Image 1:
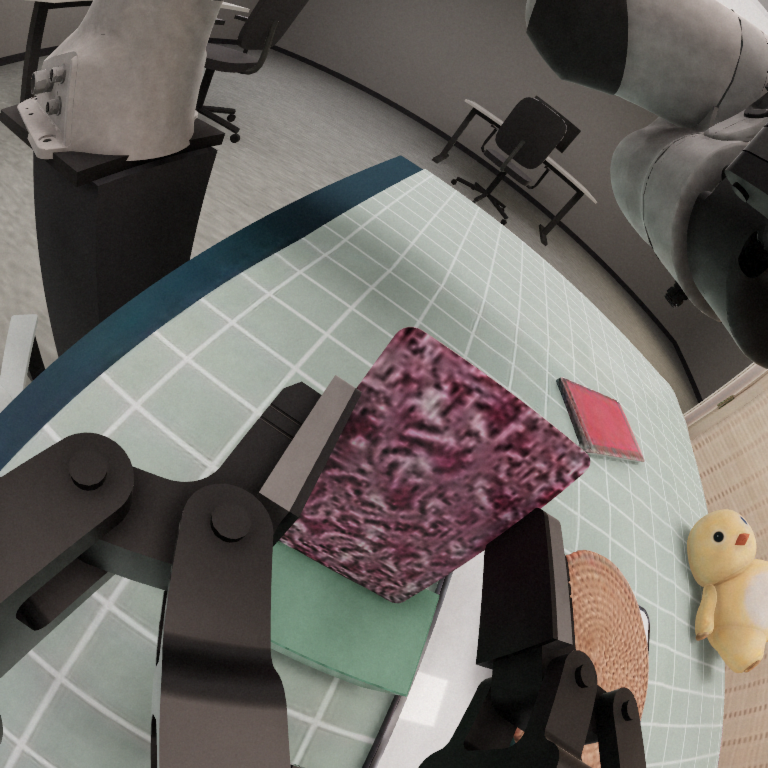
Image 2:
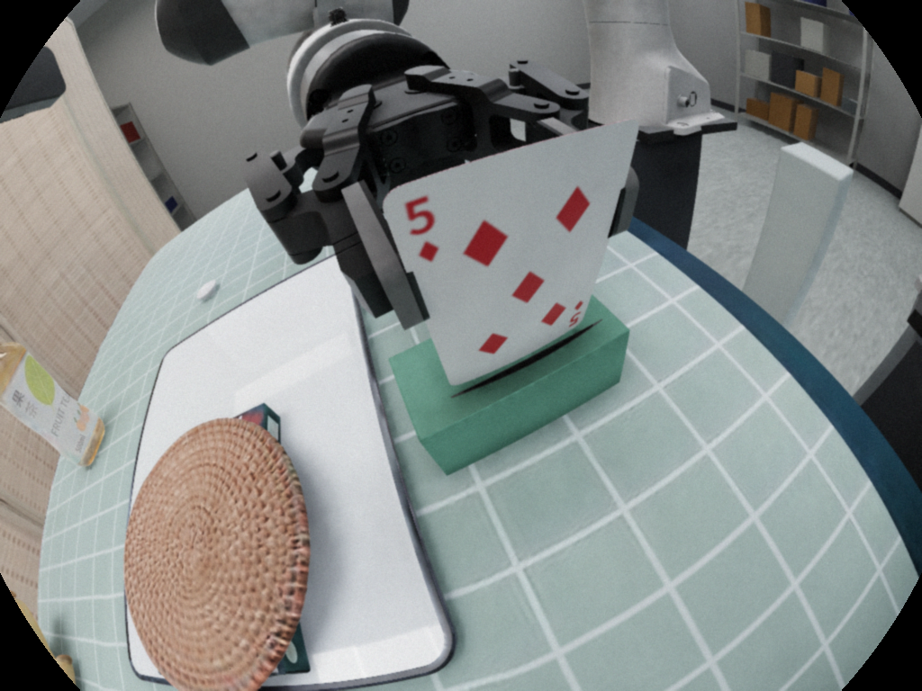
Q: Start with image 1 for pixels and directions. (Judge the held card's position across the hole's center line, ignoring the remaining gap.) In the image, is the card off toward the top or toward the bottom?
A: Bottom
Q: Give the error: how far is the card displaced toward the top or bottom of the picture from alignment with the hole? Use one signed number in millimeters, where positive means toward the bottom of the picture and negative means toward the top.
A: +4.4 mm
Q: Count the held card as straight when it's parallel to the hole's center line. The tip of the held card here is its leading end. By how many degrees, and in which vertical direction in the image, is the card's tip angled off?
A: 10° down
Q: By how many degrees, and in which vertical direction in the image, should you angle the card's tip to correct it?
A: 10° up
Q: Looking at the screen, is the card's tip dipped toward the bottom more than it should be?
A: Yes
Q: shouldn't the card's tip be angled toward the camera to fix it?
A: no
